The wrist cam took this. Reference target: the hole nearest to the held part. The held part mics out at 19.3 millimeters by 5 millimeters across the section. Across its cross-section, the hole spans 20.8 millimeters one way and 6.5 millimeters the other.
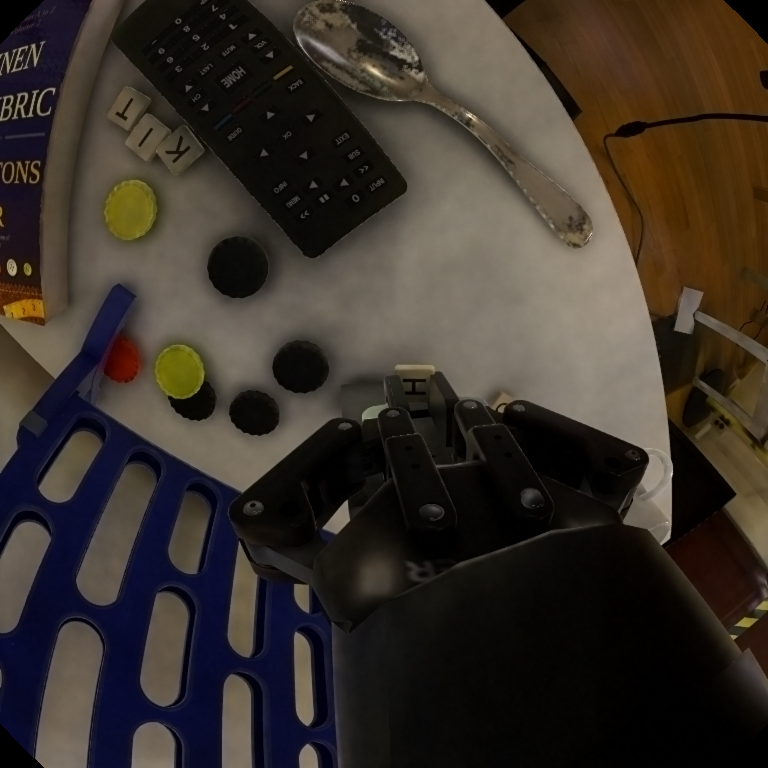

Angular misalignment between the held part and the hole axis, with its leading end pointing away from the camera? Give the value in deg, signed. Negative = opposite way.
-3.2
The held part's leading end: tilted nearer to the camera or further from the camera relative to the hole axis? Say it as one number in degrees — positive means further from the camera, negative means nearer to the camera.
-3.2
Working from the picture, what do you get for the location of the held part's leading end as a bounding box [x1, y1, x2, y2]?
[395, 397, 433, 403]
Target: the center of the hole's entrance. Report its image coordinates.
(414,414)
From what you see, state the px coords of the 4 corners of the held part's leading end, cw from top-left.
(395,397), (432,398), (433,403), (395,403)
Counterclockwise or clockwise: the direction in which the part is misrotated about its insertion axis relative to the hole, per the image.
clockwise
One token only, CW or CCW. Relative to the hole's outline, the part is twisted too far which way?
CW
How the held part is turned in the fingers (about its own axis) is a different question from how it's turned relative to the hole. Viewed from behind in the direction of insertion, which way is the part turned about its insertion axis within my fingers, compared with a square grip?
Clockwise
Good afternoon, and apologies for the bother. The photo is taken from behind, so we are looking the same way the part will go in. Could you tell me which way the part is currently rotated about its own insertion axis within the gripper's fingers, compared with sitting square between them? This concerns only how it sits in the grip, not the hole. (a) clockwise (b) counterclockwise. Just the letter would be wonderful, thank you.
a
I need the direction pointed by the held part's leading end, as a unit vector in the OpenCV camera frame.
[0.03, 0.87, 0.49]
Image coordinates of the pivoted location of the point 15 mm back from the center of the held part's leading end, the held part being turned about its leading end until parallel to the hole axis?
(415,375)
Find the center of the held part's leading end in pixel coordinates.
(414,400)
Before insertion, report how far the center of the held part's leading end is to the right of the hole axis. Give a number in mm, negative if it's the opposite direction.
-0.7
